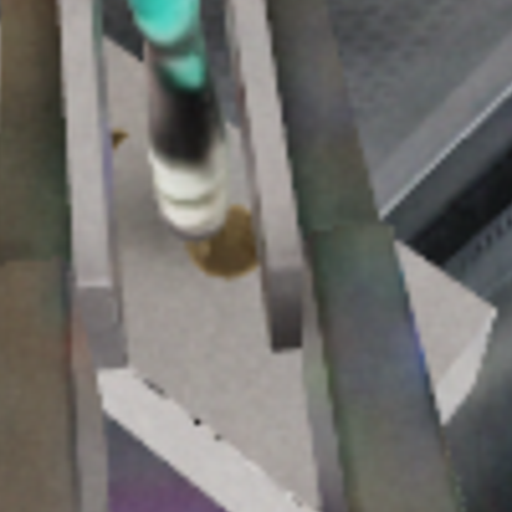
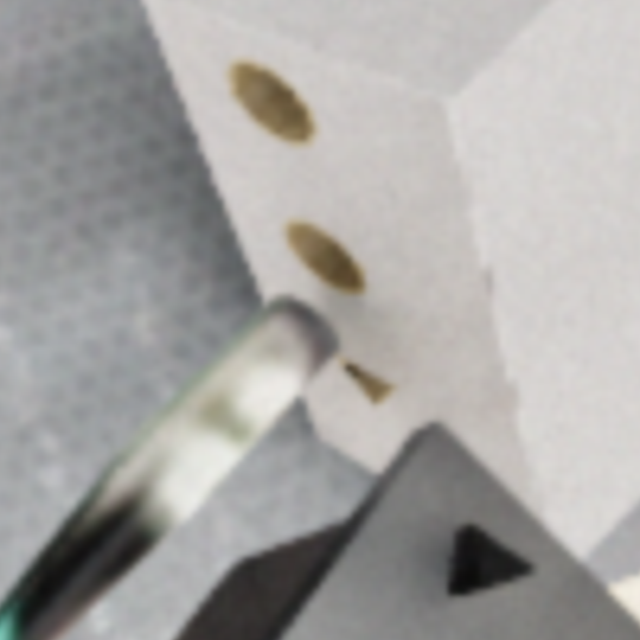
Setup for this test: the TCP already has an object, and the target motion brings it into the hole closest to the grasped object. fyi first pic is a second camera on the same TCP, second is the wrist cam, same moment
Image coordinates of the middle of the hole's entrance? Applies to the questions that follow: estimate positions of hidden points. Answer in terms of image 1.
x=227, y=241
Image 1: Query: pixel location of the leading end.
x=194, y=210
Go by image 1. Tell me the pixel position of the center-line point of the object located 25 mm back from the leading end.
x=192, y=154
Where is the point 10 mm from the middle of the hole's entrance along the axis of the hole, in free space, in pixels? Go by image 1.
x=226, y=213
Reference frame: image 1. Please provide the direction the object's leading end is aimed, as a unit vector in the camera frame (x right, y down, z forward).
[-0.01, 0.42, 0.91]
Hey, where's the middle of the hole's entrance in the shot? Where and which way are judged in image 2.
x=324, y=257
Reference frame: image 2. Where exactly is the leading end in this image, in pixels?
x=304, y=326
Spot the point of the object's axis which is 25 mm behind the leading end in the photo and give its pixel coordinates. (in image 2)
x=179, y=452
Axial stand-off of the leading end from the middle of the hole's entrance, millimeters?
8 mm
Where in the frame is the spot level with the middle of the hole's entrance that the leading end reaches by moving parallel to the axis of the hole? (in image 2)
x=343, y=287
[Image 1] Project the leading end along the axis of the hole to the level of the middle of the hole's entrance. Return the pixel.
x=195, y=231
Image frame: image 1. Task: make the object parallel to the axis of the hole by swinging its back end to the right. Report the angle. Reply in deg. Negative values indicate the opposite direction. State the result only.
-1
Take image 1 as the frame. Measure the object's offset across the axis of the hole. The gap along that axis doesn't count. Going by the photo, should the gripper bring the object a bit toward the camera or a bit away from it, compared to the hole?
A bit toward the camera, 2 mm.
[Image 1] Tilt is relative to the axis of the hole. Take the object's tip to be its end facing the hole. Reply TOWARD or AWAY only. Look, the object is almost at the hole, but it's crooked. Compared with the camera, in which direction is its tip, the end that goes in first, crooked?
AWAY
